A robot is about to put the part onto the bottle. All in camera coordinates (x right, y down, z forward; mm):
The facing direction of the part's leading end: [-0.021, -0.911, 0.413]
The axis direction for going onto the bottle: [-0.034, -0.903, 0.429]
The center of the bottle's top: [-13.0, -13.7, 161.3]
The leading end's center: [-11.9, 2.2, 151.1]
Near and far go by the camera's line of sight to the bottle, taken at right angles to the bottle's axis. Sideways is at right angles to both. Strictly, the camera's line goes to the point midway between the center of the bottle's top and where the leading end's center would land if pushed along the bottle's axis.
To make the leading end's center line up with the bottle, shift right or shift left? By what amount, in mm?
Left, 0.2 mm
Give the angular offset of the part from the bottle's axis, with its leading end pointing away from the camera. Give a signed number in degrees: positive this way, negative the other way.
-1
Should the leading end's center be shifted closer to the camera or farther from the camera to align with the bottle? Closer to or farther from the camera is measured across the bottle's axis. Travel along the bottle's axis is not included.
Farther
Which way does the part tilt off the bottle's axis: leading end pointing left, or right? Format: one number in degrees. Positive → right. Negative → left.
1
